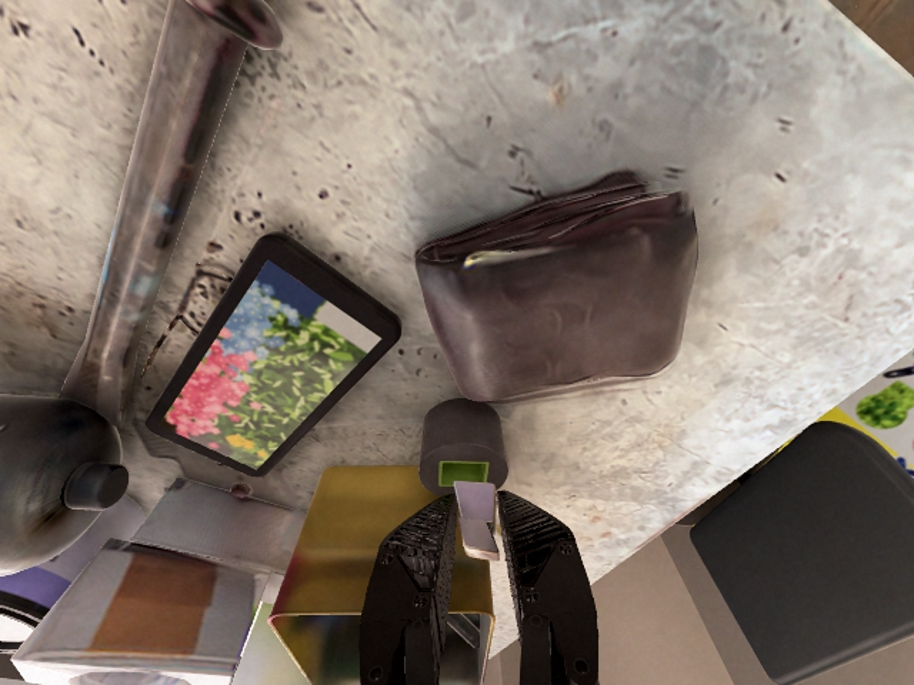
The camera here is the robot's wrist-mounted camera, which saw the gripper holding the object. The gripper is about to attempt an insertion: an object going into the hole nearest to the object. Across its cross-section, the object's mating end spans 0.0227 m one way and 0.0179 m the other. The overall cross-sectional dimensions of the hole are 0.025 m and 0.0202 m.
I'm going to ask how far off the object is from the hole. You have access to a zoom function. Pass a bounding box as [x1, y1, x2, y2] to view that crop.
[400, 380, 570, 550]
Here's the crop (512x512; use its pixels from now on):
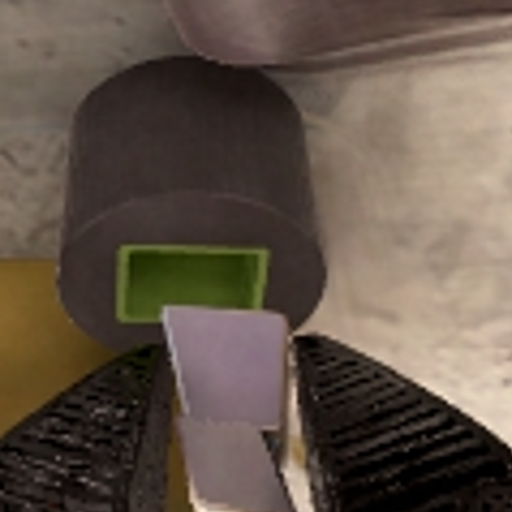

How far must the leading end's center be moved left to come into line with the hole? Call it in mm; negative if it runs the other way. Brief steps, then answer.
Leading end at (228, 330), hole at (191, 285)
Gap along the axis ≈ 13.5 mm
Pushed straight in, it lands at (224, 267)
Its miss has a component of 34.0 px right
Scale that way ≈ 5.19 px/mm
Offset = 34.0 / 5.19 = 6.6 mm
So: 6.6

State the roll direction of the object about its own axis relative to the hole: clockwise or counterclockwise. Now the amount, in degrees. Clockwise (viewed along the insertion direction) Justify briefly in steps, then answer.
Across its leading end, its midline runs from (167, 325) to (289, 334)
Matched to the hole, that would run from (167, 321) to (289, 338)
So it's rolled about 8° counterclockwise
So: counterclockwise, 8 degrees

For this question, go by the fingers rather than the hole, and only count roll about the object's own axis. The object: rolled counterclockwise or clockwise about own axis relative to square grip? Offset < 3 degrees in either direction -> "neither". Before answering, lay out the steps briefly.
Across its leading end, its midline runs from (167, 325) to (289, 334)
Square in the fingers, that would run from (167, 325) to (289, 334)
So it's rolled about 0°
So: neither

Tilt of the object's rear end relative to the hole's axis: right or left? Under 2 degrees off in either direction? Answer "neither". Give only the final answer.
left

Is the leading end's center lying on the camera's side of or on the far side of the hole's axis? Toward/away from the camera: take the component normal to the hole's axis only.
camera's side

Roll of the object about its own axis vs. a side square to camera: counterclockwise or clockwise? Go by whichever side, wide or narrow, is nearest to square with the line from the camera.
counterclockwise

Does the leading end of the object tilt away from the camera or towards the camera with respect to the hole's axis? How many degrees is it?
towards, 9 degrees

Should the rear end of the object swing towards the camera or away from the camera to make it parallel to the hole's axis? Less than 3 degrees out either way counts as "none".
towards

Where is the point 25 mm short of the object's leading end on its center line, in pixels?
(214, 477)

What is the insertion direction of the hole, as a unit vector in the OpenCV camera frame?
[-0.01, -0.55, 0.84]

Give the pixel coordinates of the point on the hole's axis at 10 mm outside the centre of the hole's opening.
(192, 331)

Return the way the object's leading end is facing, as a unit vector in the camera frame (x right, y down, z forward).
[0.13, -0.67, 0.73]
